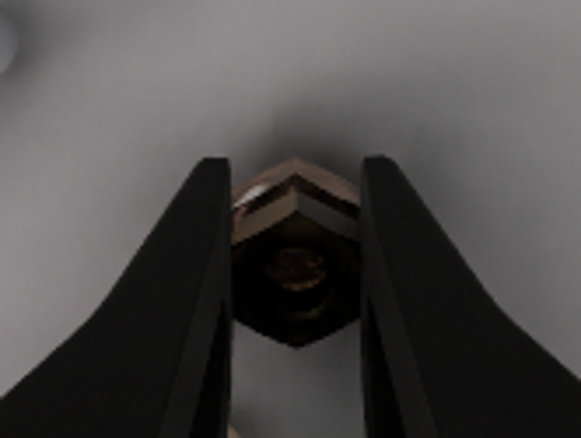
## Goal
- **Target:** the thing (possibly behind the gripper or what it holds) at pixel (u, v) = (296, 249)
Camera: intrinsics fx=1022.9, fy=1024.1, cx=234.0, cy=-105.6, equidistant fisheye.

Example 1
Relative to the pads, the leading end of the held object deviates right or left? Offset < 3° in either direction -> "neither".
neither

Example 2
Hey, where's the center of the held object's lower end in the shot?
x=296, y=257

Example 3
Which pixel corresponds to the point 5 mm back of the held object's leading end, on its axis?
x=296, y=276

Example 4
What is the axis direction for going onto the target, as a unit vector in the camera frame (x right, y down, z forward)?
[0.05, -0.08, 1.00]

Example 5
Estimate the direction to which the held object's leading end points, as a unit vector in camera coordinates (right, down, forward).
[0.05, -0.08, 1.00]

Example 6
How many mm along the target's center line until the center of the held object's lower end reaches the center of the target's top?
1.3 mm

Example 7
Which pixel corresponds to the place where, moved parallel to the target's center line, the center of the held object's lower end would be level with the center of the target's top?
x=296, y=252
